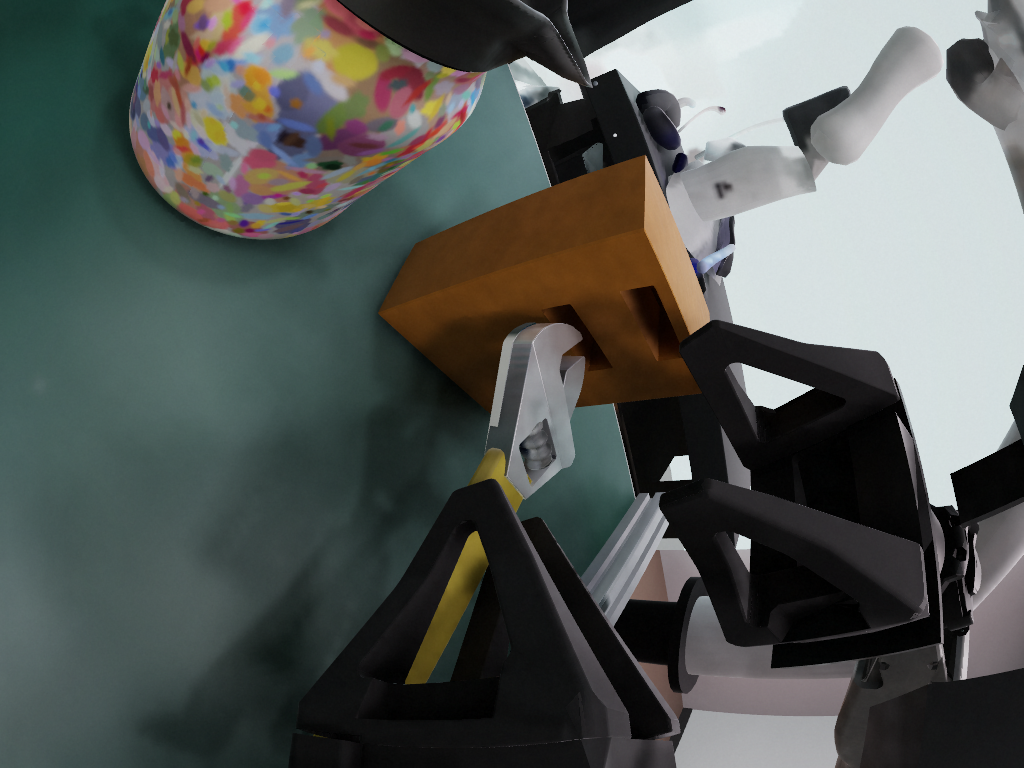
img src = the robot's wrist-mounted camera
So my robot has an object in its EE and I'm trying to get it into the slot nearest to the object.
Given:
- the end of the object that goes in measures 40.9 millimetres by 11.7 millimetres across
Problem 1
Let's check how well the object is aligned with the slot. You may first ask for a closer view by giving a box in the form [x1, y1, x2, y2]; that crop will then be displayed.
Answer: [370, 100, 740, 470]
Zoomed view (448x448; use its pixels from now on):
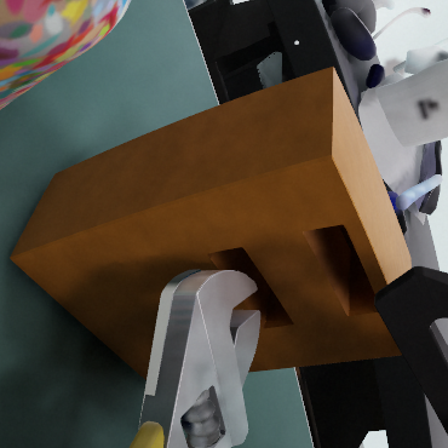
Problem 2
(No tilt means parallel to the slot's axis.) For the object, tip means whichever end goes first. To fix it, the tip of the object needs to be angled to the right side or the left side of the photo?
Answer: It needs to be angled to the left side.
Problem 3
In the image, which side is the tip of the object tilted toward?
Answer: Right
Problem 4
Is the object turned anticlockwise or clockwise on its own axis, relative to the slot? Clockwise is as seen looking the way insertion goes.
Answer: Clockwise
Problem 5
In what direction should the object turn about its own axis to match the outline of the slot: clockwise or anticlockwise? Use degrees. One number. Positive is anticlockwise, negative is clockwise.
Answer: 4.1
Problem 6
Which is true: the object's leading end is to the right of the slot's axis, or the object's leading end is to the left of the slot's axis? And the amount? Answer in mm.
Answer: 4.2 mm left
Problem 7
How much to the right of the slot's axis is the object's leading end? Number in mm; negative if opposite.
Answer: -4.2
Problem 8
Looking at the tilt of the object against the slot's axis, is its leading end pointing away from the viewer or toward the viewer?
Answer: Away
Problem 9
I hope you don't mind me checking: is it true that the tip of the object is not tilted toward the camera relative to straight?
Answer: Yes
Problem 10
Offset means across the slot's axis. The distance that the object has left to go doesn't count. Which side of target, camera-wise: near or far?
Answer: Near.
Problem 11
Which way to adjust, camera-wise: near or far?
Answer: Far.
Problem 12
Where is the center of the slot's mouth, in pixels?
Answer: (253, 291)
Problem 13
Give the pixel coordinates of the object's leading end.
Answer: (242, 281)
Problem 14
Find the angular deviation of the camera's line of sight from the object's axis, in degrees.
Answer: 49.8
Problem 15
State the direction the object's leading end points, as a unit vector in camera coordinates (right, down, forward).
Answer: [0.44, -0.74, 0.51]
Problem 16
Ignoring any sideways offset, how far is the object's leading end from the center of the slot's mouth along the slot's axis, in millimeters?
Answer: 2.3 mm
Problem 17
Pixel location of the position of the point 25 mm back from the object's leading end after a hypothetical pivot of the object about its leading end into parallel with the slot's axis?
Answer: (228, 348)
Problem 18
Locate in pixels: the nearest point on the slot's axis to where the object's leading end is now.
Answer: (252, 296)
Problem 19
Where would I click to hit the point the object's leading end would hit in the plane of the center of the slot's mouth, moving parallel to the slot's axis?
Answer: (243, 276)
